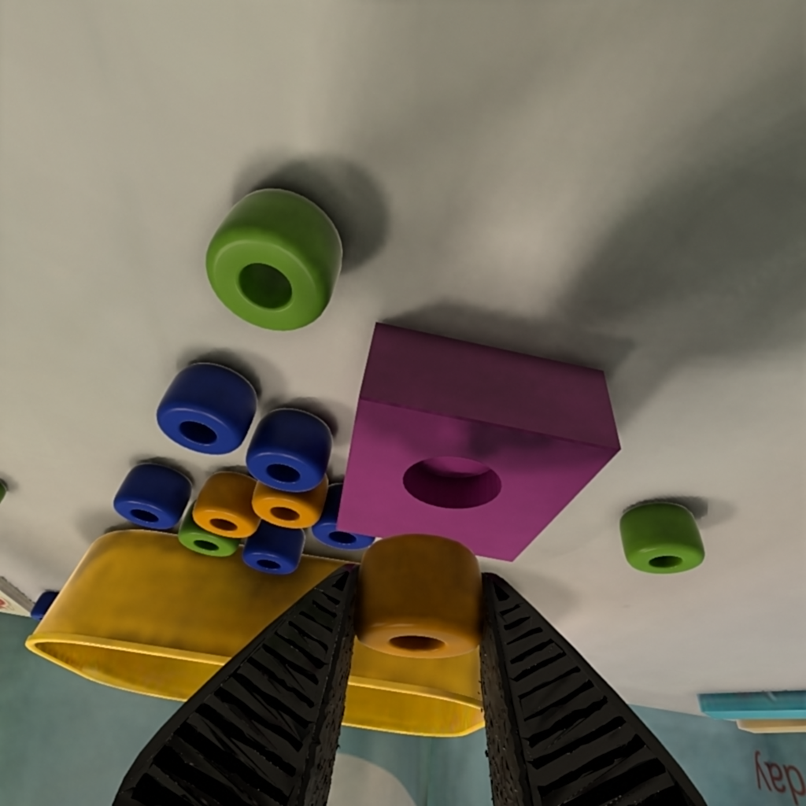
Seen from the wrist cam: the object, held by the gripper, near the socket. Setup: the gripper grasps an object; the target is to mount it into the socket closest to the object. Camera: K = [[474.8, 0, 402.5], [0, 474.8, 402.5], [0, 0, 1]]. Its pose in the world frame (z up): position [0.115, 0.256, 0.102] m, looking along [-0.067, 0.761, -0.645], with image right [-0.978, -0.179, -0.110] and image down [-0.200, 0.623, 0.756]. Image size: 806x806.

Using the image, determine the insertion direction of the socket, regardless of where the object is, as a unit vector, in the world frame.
[0.00, 0.00, -1.00]
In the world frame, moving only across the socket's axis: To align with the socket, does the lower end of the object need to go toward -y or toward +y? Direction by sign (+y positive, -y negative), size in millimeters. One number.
12
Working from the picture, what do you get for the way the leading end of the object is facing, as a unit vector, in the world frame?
[0.05, 0.02, -1.00]
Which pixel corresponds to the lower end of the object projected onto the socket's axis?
(446, 580)
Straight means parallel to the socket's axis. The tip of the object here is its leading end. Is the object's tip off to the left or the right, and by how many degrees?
The left, 3°
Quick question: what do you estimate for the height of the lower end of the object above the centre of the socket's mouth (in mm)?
28
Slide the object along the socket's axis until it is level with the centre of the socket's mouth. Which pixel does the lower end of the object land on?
(429, 456)
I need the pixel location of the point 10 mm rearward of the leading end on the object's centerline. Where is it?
(418, 599)
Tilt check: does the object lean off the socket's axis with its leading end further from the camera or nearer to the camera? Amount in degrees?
0°
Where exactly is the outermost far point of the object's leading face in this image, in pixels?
(420, 577)
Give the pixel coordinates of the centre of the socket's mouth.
(451, 484)
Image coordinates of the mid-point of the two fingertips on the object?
(419, 574)
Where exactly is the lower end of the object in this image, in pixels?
(420, 555)
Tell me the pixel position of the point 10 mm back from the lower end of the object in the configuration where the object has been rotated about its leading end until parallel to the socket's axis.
(416, 599)
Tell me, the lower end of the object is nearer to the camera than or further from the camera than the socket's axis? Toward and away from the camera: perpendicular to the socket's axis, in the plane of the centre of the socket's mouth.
Nearer
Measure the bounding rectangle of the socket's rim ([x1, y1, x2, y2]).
[402, 456, 501, 508]
